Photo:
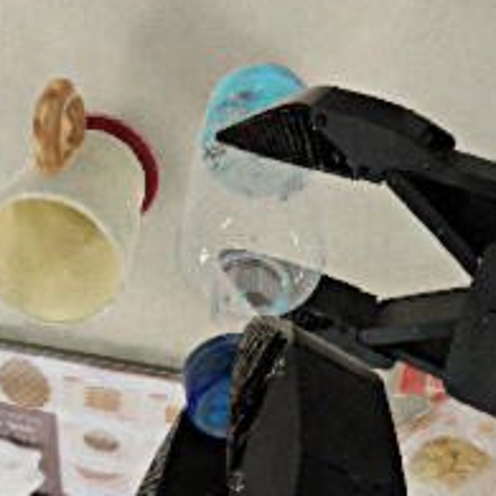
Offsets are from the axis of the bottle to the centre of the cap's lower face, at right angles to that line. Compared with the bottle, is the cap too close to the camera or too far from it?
Too close

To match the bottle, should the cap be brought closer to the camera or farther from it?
Farther

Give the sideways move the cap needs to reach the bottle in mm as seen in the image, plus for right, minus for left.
+3.3 mm

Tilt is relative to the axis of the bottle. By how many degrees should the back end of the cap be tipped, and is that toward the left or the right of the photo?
12.2°, toward the left.
